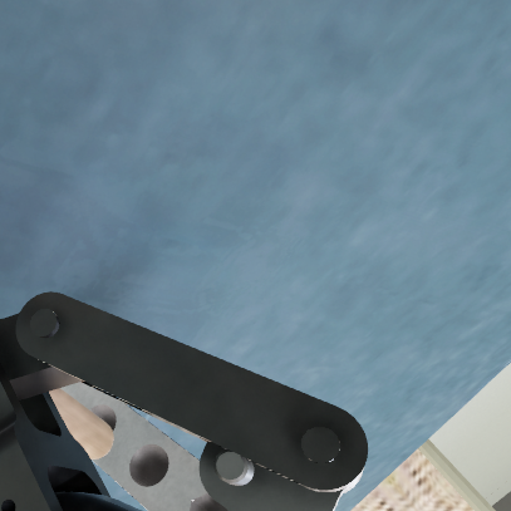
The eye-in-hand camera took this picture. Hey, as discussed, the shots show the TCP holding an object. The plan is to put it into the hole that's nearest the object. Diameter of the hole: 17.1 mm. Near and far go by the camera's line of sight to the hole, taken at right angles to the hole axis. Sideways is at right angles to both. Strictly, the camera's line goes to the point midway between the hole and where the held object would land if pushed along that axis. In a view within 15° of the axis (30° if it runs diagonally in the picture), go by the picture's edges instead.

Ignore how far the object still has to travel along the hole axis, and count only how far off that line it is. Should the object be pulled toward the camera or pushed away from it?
pulled
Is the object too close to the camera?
No.
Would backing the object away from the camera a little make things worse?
Yes
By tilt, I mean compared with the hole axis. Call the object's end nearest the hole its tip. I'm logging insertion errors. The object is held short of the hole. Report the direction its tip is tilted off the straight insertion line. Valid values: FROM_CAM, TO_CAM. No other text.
FROM_CAM
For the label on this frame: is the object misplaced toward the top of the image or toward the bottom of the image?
Bottom
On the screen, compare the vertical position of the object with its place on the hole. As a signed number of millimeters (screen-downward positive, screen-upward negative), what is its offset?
+3 mm
